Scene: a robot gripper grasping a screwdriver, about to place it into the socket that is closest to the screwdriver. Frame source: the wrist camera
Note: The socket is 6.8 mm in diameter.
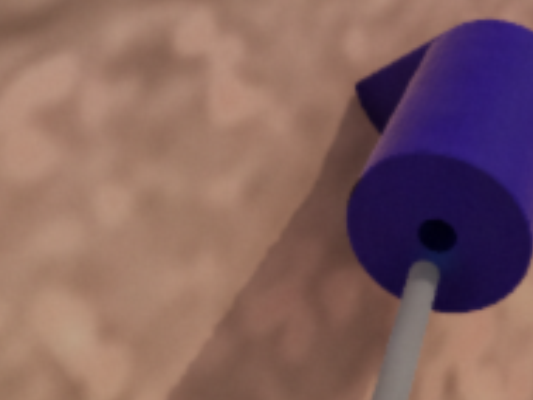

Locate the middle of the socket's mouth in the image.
(437, 235)
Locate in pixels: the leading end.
(424, 273)
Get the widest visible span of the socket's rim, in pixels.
41 px
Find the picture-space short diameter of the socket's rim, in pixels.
32 px
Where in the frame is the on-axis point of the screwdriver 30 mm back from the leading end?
(394, 382)
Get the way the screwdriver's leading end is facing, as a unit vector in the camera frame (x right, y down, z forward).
[0.14, -0.31, 0.94]
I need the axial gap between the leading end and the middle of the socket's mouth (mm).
2.8 mm
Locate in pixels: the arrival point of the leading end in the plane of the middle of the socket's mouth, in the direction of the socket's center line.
(428, 263)
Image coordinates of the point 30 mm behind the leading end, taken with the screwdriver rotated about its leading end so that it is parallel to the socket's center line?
(376, 393)
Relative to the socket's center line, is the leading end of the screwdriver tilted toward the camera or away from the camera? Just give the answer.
away
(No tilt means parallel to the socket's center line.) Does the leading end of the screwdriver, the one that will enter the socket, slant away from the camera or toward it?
away
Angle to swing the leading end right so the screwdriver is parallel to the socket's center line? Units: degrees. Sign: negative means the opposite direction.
3.7
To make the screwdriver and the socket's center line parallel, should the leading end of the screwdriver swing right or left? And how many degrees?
right, 3.7°
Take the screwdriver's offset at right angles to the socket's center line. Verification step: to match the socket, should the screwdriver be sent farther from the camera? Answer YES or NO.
NO
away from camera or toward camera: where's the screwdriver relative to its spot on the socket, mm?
away from camera, 6.3 mm
